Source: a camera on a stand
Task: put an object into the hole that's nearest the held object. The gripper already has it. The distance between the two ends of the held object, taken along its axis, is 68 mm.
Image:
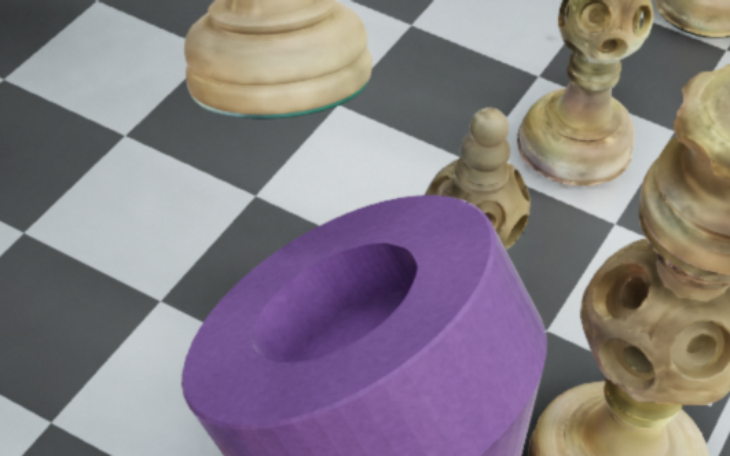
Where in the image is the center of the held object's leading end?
(281,85)
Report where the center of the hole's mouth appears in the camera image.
(332,301)
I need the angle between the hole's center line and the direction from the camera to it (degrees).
62.0
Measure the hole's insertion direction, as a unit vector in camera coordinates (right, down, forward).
[0.45, 0.76, 0.47]
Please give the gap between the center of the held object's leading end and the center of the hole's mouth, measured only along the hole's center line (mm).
37
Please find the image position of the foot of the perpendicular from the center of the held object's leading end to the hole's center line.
(223,124)
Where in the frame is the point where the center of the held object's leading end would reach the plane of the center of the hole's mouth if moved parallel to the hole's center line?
(384,263)
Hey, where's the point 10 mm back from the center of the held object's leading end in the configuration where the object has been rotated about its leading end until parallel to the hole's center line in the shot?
(250,31)
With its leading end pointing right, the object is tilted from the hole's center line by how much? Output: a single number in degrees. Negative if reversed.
-21.5
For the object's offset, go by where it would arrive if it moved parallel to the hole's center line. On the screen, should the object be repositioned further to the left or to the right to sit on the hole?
It should be repositioned further to the left.
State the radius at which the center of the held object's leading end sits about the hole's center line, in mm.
11
